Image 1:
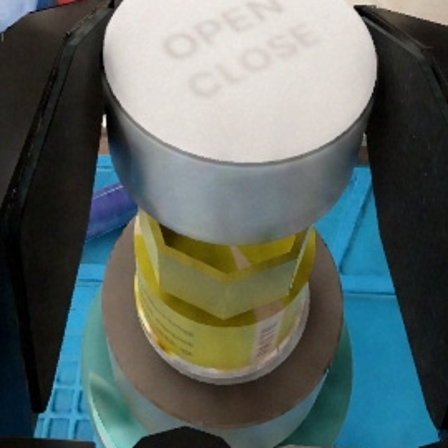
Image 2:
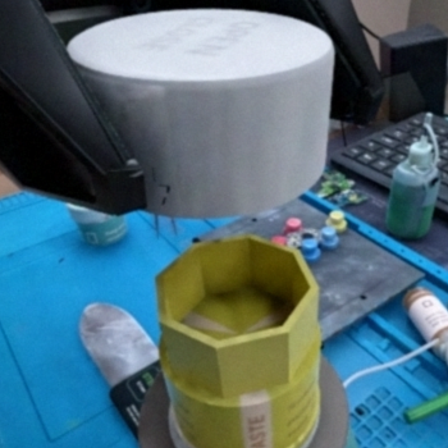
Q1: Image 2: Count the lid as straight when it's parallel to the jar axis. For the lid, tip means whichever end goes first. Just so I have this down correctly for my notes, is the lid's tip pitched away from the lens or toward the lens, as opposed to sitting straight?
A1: Away
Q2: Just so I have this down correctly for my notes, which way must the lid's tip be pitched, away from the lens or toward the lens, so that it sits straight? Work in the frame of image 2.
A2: Toward
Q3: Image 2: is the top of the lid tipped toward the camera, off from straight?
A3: yes
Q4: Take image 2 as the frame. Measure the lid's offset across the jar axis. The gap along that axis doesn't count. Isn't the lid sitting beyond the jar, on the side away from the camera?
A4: Yes
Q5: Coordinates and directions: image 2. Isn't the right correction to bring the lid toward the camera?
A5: Yes
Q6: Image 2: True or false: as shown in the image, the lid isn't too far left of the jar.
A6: False
